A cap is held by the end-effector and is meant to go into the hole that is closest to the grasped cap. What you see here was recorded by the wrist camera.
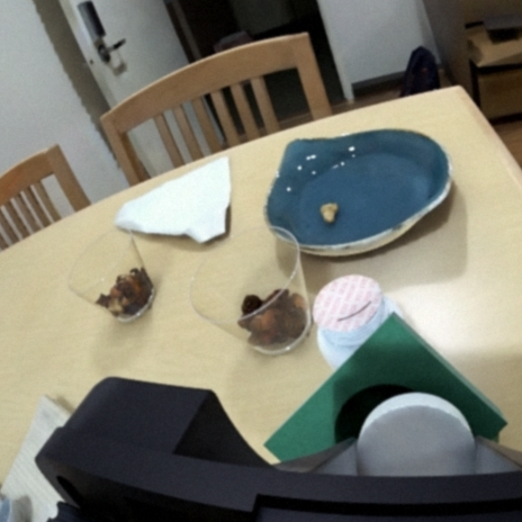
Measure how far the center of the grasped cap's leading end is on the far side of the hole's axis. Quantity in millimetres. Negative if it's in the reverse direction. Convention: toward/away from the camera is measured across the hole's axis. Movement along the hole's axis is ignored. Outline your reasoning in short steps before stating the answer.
Leading end at (415, 445), hole at (388, 435)
Gap along the axis ≈ 11.3 mm
Pushed straight in, it lands at (415, 435)
Its miss has a component of 3.1 px toward the camera
Scale that way ≈ 2.14 px/mm
Offset = 3.1 / 2.14 = 1.4 mm
Answer: -1.4
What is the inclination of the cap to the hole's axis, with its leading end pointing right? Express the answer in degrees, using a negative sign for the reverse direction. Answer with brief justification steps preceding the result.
Leading end at (415, 445)
10 mm back along its center line: (416, 455)
If it were straight, that would be at (415, 456)
The difference has a component of 0.4 px right
At about 2.71 px/mm, that's 0.4 / 2.71 = 0.1 mm
Its rear end leans asin(0.1 / 10) = 1° that way, so its leading end points left
Answer: -1
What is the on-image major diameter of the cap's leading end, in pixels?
112 px
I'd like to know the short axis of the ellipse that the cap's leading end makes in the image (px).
101 px
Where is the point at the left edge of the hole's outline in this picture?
(334, 429)
